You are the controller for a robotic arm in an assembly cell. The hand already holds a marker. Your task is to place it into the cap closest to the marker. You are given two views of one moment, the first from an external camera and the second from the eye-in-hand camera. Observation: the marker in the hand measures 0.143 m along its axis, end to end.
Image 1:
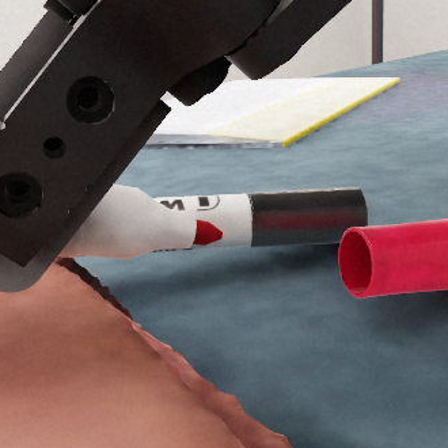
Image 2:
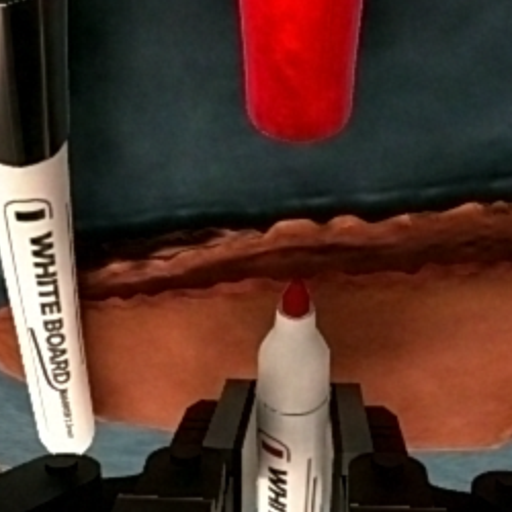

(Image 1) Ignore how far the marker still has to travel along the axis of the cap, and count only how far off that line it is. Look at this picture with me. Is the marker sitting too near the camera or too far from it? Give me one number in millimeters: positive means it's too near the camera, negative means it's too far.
+3.0 mm

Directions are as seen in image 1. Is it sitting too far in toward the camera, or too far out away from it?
Too far in toward the camera

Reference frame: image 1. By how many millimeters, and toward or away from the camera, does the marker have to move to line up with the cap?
3.0 mm away from the camera.

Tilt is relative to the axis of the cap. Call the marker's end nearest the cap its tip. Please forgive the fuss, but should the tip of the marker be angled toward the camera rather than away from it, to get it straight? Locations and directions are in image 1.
Yes

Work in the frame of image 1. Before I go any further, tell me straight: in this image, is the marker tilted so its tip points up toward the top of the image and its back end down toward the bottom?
No

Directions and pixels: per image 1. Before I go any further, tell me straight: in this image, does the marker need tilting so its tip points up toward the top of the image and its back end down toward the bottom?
Yes

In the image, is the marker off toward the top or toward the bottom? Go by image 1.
Top

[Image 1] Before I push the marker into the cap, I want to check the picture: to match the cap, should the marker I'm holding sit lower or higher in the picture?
lower
